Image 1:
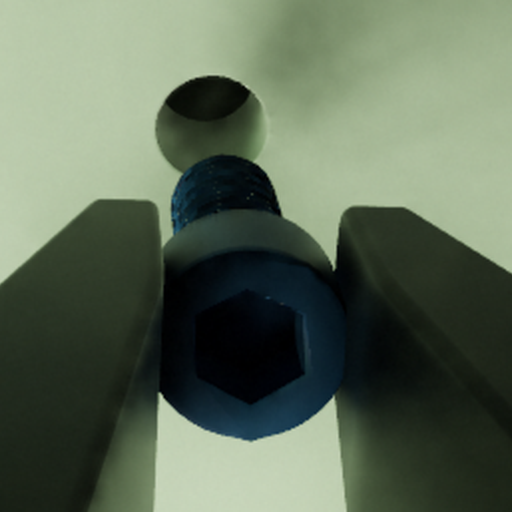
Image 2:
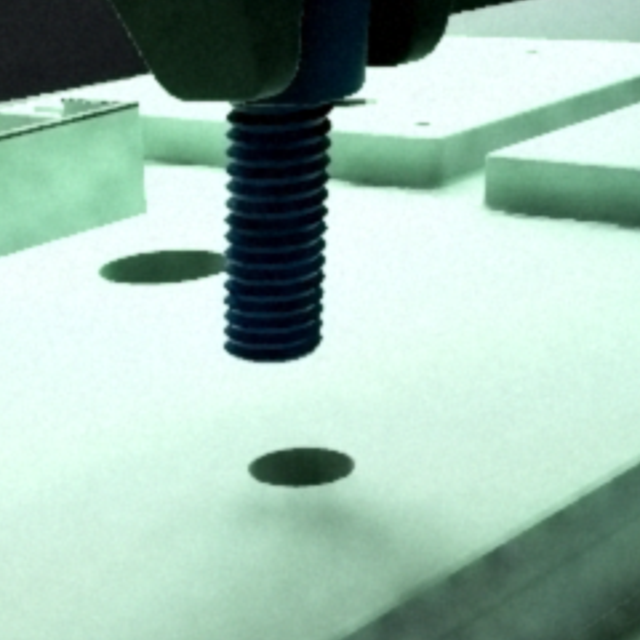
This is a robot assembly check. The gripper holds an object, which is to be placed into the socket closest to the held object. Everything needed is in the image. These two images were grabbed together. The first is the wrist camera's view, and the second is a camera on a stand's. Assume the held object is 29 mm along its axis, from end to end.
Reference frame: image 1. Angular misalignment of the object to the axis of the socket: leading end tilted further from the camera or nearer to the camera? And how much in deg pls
further, 5°
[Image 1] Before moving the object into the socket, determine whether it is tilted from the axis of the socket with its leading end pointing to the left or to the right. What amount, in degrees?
left, 1°
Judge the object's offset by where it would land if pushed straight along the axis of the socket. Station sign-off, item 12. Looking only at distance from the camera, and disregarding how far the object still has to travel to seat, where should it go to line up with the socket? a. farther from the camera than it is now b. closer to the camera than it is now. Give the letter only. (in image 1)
b
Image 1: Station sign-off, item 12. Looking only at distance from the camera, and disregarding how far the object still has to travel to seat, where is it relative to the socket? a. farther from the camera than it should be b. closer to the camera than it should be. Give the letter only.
a
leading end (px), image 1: (223, 203)
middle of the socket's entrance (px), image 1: (211, 128)
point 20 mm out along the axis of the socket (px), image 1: (223, 227)
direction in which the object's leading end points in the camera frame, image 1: [0.01, -0.27, 0.96]
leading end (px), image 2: (272, 347)
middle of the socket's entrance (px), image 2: (301, 465)
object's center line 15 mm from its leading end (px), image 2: (277, 161)
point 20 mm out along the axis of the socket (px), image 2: (294, 227)
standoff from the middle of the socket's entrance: 10.0 mm
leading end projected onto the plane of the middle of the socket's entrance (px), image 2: (276, 461)
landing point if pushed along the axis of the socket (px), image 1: (217, 155)
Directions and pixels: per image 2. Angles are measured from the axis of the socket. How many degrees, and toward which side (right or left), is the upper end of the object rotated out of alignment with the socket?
3° to the right
